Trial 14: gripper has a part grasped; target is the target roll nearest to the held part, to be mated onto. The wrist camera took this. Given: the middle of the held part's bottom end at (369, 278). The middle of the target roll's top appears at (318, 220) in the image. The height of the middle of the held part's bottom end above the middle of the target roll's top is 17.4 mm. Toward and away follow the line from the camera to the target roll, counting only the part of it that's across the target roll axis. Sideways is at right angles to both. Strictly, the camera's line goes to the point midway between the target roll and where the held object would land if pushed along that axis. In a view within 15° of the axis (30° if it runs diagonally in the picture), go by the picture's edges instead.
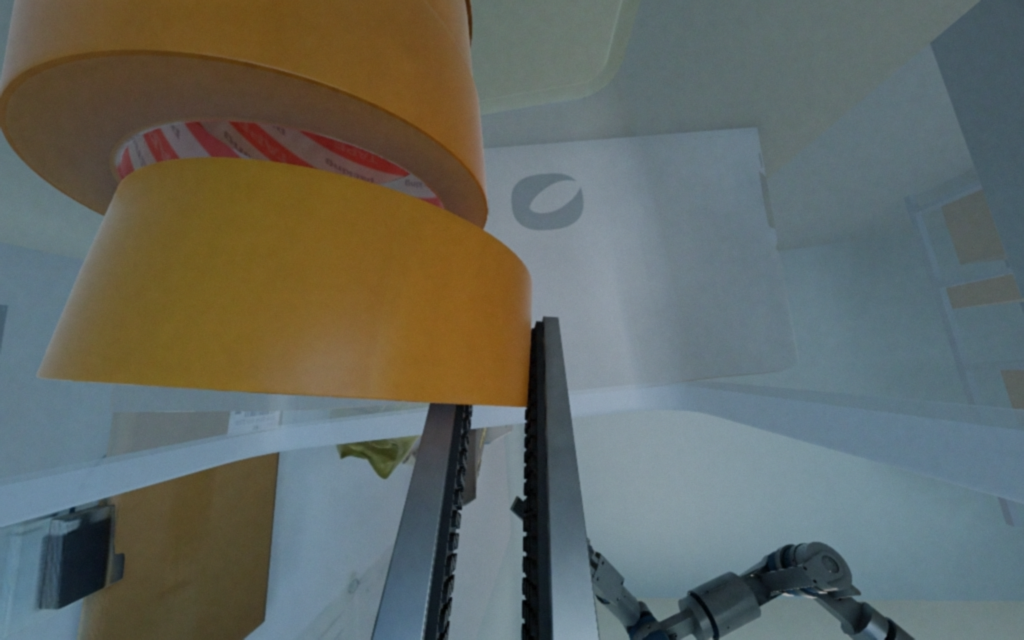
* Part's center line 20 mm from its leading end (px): (357, 341)
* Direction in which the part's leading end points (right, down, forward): [0.06, -0.97, 0.25]
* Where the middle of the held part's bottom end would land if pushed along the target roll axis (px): (368, 225)
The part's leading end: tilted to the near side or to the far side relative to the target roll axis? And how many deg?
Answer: 1° to the far side
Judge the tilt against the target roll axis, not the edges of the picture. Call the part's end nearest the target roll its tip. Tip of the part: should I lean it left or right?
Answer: Left.
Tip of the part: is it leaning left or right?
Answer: Right.
